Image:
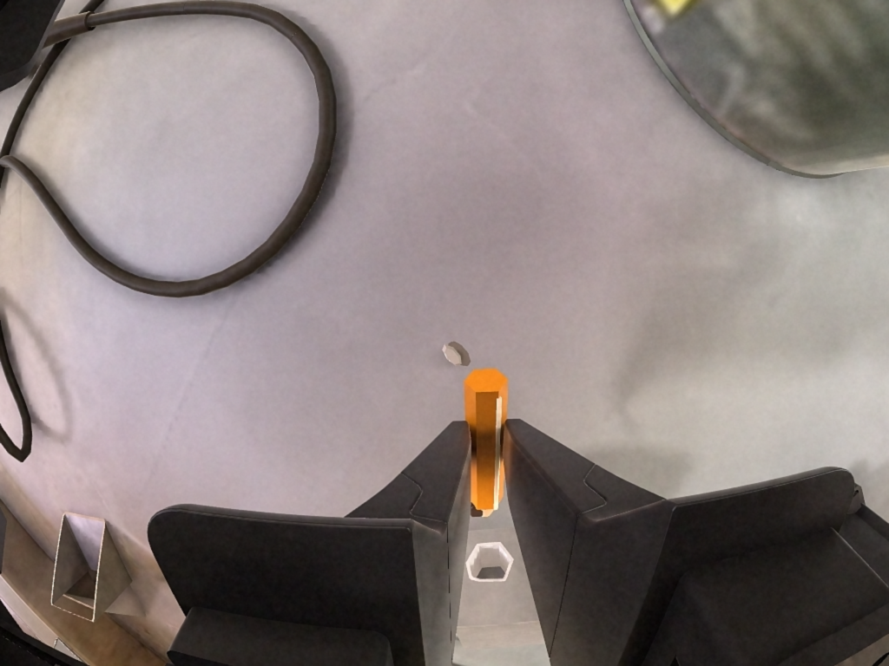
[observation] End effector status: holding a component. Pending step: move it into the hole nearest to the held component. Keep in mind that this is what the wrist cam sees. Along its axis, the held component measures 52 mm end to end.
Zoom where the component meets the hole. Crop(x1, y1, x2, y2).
crop(430, 430, 640, 640)
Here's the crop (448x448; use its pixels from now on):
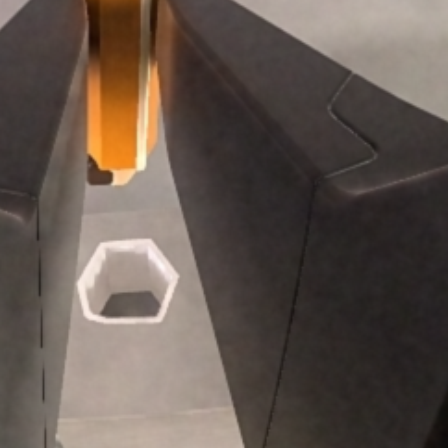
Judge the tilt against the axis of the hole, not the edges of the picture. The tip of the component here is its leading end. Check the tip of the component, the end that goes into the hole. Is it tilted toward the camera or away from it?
Toward the camera
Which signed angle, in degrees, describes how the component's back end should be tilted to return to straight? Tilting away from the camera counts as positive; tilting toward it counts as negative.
-7.8°
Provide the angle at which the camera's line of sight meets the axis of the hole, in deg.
22.2
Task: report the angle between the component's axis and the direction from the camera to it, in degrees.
35.9
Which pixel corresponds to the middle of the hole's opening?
(127, 283)
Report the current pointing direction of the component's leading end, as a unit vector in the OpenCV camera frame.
[0.05, 0.86, 0.51]
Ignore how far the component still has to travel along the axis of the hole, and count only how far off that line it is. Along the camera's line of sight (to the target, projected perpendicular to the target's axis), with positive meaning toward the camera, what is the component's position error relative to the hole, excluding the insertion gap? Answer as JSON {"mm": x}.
{"mm": -9}
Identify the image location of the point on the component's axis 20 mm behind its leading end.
(119, 95)
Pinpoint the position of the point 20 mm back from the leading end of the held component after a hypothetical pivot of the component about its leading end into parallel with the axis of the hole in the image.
(109, 113)
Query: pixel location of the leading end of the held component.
(118, 187)
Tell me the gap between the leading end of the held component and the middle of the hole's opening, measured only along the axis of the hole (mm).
16
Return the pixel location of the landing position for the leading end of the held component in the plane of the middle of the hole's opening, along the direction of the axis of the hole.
(123, 232)
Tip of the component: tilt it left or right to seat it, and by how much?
Right by 4.2°
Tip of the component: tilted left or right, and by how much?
Left by 4.2°
